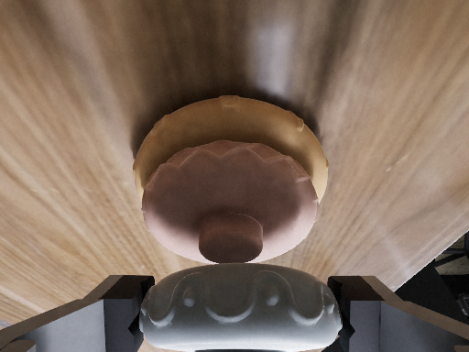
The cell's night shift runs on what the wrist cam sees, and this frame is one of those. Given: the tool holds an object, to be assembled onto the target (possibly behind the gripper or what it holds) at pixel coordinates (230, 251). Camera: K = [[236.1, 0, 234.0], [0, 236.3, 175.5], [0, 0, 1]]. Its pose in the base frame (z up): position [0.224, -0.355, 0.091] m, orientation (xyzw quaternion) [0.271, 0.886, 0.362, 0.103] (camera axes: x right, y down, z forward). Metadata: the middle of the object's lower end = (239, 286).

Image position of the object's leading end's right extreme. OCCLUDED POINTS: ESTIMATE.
(319, 286)

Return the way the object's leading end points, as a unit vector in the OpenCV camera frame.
[0.00, -0.78, 0.63]

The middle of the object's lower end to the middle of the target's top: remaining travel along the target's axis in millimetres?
14 mm

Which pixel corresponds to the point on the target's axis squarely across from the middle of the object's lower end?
(230, 289)

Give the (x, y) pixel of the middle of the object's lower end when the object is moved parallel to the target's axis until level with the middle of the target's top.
(238, 248)

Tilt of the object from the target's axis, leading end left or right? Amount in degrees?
1° right

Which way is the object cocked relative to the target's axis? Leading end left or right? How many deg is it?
1° right

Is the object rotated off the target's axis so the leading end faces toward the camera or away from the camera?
Toward

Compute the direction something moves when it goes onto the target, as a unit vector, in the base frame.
[0.00, 0.00, -1.00]

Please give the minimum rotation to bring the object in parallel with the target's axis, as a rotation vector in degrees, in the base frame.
[5, -5, 0]

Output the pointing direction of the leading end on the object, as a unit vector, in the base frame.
[-0.08, -0.10, -0.99]

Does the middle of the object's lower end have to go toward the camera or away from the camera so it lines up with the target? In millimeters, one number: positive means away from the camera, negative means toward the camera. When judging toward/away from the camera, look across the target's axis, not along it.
2

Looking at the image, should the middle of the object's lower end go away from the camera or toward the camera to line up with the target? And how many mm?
2 mm away
